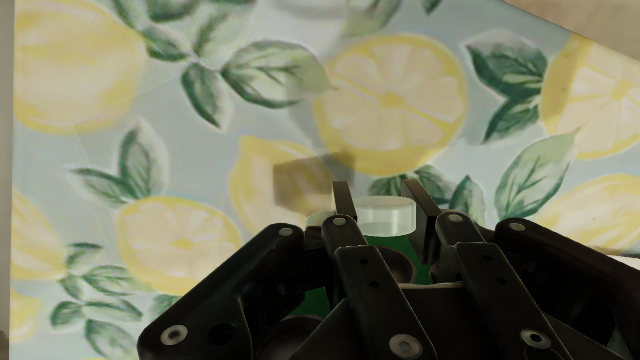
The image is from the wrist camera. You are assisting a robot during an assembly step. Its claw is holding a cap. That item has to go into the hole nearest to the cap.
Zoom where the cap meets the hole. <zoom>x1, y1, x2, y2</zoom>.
<zoom>300, 190, 450, 340</zoom>
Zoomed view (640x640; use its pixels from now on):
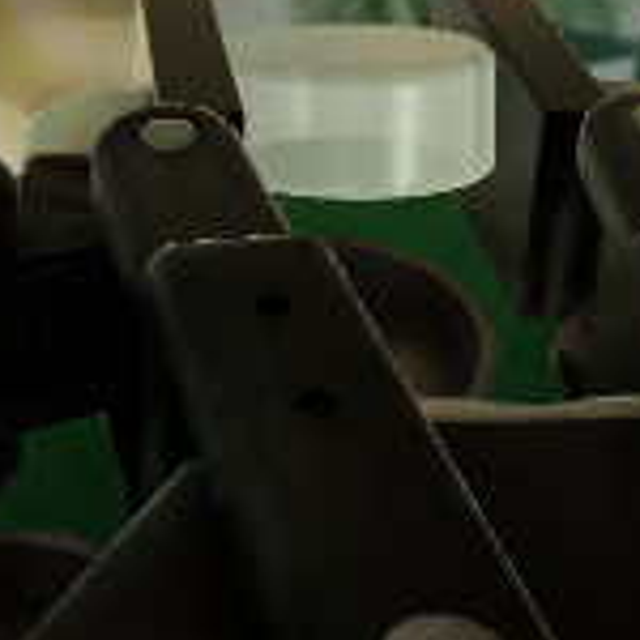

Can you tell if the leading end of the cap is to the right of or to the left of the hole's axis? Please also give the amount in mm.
right, 1 mm

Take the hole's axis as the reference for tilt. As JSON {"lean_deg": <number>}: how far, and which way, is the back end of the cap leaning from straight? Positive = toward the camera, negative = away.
{"lean_deg": -20}

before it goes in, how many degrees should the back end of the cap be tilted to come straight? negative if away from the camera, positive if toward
+20°

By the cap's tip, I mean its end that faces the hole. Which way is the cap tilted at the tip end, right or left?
Right

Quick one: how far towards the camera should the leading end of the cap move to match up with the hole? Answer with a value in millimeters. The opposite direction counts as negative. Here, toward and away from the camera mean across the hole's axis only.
-3

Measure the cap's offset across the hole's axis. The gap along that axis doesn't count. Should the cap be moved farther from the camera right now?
Yes

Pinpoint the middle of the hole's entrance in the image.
(333, 330)

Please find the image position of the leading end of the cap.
(349, 164)

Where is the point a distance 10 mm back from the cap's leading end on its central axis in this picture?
(348, 64)

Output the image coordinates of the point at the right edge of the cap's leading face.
(496, 167)

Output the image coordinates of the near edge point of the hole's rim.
(326, 433)

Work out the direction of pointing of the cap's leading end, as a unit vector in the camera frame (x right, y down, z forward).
[0.03, 0.99, 0.11]

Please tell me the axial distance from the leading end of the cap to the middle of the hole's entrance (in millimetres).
23 mm

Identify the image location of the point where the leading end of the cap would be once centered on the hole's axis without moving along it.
(344, 147)

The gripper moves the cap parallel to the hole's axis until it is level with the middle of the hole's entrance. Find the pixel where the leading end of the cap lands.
(337, 350)
